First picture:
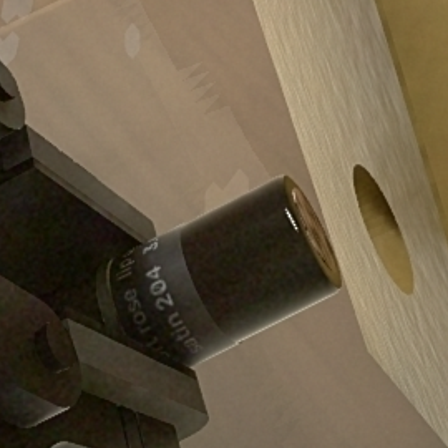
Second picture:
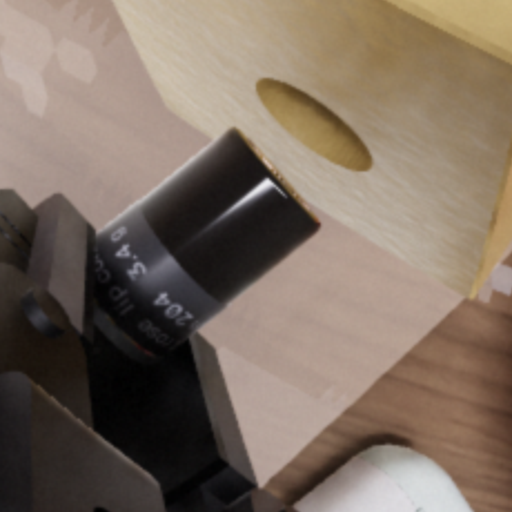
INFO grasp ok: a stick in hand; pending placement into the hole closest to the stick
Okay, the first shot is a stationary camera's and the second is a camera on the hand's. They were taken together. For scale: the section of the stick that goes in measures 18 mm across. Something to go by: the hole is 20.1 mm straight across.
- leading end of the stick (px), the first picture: (315, 229)
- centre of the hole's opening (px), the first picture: (382, 229)
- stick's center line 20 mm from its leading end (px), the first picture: (189, 293)
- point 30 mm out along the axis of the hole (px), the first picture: (185, 312)
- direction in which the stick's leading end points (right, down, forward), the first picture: [0.89, -0.46, -0.06]
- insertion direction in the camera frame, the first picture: [0.91, -0.34, 0.25]
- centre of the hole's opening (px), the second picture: (313, 126)
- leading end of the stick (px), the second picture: (280, 174)
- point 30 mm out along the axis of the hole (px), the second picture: (175, 293)
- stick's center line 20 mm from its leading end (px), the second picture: (163, 269)
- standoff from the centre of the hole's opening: 9.6 mm
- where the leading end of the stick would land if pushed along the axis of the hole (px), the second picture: (323, 119)
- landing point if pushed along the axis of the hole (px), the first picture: (378, 203)
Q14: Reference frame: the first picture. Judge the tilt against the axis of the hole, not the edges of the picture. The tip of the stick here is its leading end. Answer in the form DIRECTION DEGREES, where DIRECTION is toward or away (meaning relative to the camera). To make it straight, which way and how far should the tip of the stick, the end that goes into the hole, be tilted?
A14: away 19
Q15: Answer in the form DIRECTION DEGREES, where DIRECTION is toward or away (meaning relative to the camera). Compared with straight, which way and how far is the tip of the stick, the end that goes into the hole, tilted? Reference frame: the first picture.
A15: toward 19
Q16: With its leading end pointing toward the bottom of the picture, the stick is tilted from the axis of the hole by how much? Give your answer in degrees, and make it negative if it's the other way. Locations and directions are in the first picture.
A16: -4
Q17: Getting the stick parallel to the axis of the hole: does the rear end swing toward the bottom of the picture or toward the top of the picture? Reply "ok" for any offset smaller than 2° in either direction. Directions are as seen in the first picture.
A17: up
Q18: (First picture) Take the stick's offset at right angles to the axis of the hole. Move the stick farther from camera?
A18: Yes
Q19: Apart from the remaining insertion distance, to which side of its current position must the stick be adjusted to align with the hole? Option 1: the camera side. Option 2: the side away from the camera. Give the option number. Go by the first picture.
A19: 2
